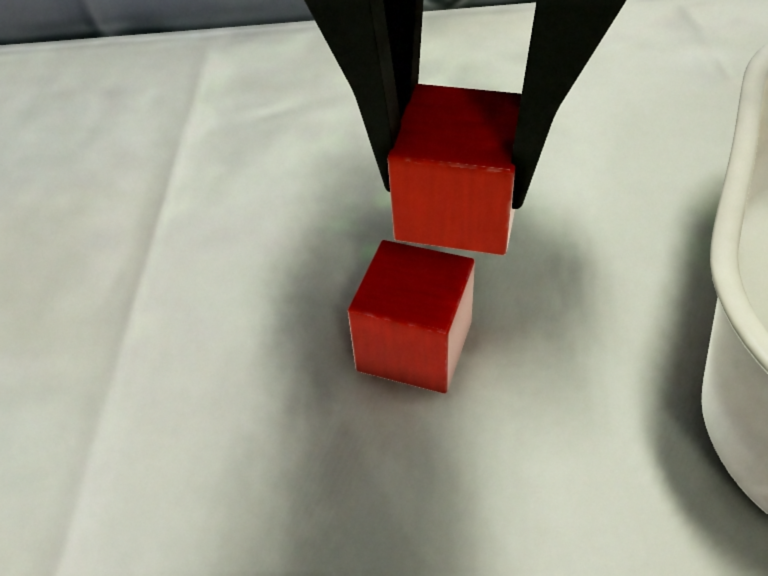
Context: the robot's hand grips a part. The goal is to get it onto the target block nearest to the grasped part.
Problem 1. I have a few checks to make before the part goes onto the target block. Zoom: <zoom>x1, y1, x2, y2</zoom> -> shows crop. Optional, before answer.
<zoom>300, 70, 660, 430</zoom>
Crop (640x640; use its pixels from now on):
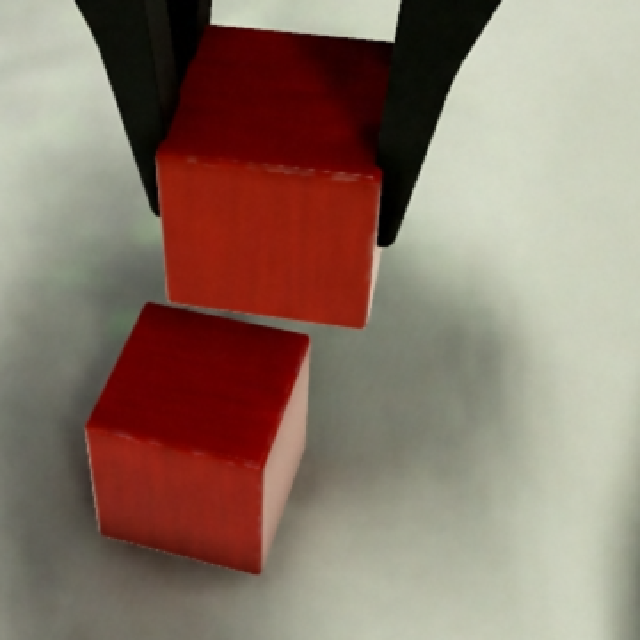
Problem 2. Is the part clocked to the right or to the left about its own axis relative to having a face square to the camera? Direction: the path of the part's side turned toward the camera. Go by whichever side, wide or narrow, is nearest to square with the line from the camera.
Left
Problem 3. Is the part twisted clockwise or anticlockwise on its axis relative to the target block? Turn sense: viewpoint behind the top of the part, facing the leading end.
Anticlockwise
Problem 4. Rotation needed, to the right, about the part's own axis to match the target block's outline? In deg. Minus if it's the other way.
-5.0
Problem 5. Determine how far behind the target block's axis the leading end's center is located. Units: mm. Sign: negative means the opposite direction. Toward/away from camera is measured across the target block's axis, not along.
10
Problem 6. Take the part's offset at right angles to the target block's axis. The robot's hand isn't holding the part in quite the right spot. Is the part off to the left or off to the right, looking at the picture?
It's off to the right.
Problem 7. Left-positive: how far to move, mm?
14 mm
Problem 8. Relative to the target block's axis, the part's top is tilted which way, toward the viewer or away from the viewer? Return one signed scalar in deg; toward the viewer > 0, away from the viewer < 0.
3.0
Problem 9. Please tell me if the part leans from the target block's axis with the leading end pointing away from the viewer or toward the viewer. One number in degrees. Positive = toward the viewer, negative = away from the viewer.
-3.0
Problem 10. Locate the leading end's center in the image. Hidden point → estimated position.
[282, 248]
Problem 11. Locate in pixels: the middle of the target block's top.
[200, 378]
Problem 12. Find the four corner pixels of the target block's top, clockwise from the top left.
[144, 297], [313, 332], [263, 469], [81, 426]
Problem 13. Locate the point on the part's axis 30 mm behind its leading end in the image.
[285, 101]
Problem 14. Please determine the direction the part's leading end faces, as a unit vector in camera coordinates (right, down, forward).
[0.07, 0.63, 0.77]
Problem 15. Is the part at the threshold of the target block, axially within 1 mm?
No
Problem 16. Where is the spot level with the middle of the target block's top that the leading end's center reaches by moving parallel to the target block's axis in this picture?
[279, 336]
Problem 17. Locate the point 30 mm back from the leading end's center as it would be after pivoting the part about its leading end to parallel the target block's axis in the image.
[287, 94]
